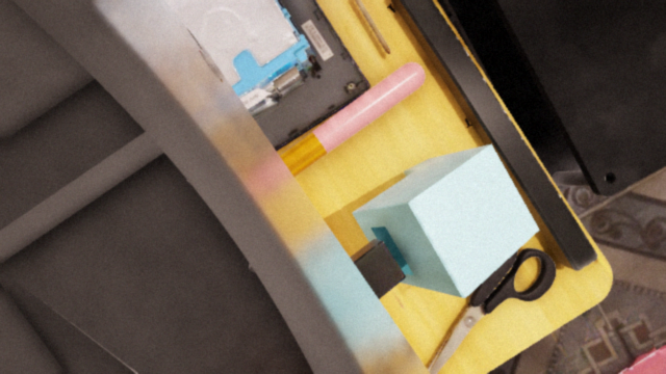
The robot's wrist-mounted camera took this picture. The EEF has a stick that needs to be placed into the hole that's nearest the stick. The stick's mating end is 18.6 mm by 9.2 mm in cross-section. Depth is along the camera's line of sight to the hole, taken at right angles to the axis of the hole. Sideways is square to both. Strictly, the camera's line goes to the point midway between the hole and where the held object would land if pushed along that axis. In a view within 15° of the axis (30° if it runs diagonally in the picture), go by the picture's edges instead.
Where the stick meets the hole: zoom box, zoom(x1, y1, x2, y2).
zoom(340, 190, 460, 310)
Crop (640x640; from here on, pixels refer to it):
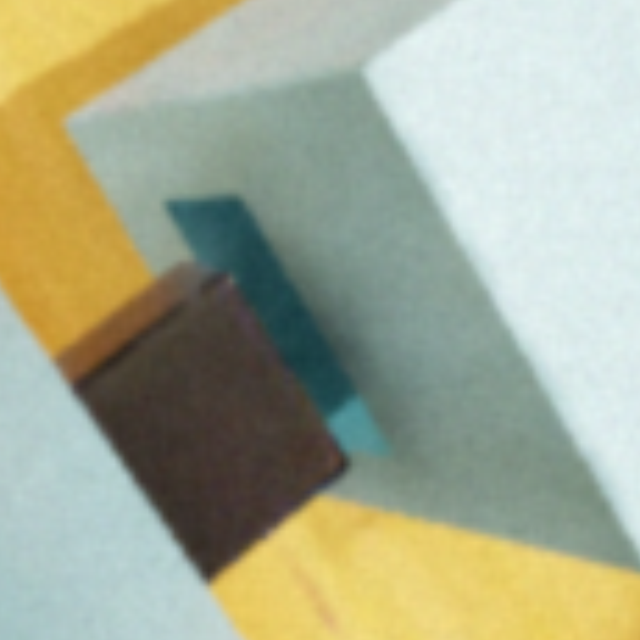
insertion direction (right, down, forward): [0.80, -0.49, 0.35]
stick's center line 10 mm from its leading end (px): (167, 436)
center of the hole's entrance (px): (273, 323)
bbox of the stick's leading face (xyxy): [187, 255, 358, 466]
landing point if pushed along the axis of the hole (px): (306, 330)
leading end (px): (270, 357)
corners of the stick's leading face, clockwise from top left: (187, 255), (227, 268), (358, 466), (311, 440)
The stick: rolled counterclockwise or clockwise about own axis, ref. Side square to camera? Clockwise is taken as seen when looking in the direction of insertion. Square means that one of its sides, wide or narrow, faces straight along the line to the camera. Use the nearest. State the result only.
clockwise
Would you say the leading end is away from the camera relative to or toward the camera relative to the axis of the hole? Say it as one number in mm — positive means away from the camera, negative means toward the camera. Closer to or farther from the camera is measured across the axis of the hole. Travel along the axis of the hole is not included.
-4.6
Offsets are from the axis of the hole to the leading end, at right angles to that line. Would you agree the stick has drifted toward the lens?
Yes
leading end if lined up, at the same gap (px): (237, 350)
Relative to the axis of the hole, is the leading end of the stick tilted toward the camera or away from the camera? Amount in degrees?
toward, 10.5°
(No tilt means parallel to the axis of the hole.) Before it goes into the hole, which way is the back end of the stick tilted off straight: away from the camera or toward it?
The back end is tilted 10.5° away from the camera.
